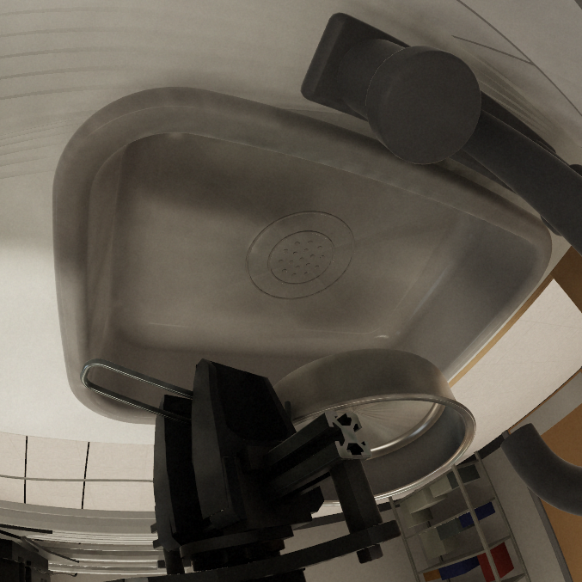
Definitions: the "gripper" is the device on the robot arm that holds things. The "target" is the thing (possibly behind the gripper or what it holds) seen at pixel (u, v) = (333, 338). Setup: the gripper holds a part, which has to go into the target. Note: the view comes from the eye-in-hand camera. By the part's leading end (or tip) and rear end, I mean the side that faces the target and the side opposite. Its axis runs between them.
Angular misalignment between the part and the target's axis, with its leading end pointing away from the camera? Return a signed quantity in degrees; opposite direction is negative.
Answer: 11

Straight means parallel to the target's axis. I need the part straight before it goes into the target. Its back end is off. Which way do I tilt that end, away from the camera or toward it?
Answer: Away from the camera.

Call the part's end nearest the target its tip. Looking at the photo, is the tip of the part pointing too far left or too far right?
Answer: It's pointing too far right.

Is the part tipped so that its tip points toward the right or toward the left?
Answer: Its tip points toward the right.

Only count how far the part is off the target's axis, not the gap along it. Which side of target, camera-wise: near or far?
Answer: Far.
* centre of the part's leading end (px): x=353, y=410
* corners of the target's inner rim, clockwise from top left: x=87, y=109, x=557, y=251, x=409, y=411, x=87, y=415
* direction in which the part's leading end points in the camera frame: [-0.03, -0.62, 0.78]
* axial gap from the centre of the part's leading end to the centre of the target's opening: 32.1 mm
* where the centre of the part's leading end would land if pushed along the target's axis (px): x=333, y=355
